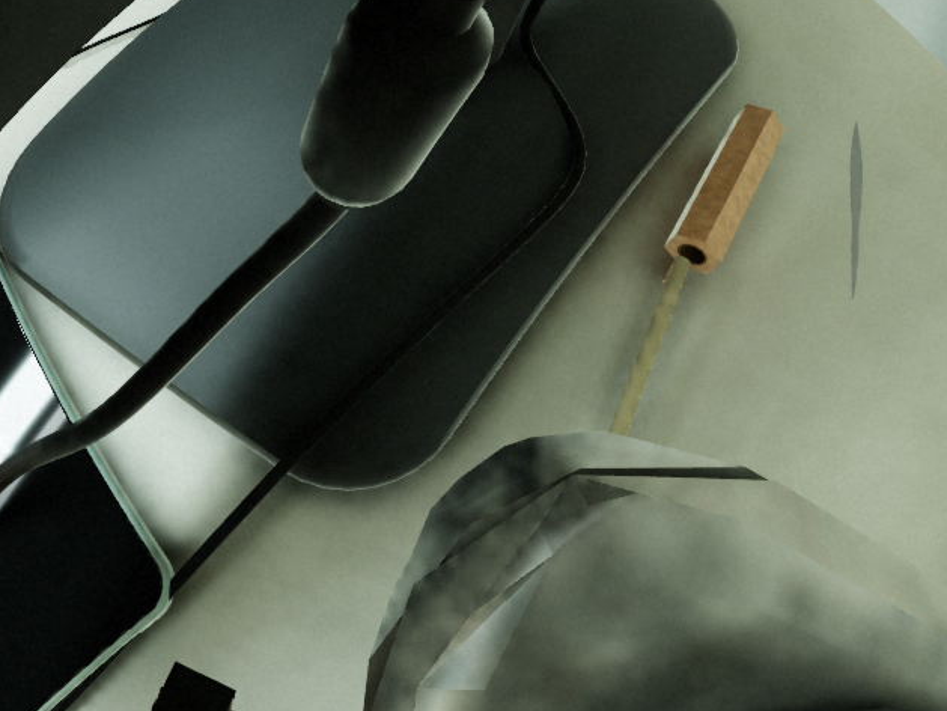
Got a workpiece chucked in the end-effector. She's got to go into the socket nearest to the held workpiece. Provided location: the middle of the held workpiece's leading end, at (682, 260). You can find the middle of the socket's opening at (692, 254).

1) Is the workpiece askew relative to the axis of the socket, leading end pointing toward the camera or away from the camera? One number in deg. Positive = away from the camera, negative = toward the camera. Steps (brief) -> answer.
If it were straight, the workpiece would be seen about 56° from end-on
It's seen about 60° from end-on
Its back end leans 60 - 56 = 4° away from the camera, so its leading end points toward the camera
So: -4
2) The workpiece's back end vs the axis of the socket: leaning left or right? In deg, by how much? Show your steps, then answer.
Leading end at (682, 260)
30 mm back along its center line: (648, 352)
If it were straight, that would be at (639, 344)
The difference has a component of 10.9 px right
At about 3.82 px/mm, that's 10.9 / 3.82 = 2.9 mm
Its back end leans asin(2.9 / 30) = 6° that way, so its leading end points left
So: right, 6 deg
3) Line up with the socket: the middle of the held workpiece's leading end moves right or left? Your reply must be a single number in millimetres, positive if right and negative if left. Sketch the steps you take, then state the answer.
Leading end at (682, 260), socket at (692, 254)
Gap along the axis ≈ 2.7 mm
Pushed straight in, it lands at (686, 253)
Its miss has a component of 5.5 px left
Scale that way ≈ 3.59 px/mm
Offset = 5.5 / 3.59 = 1.5 mm
So: 1.5
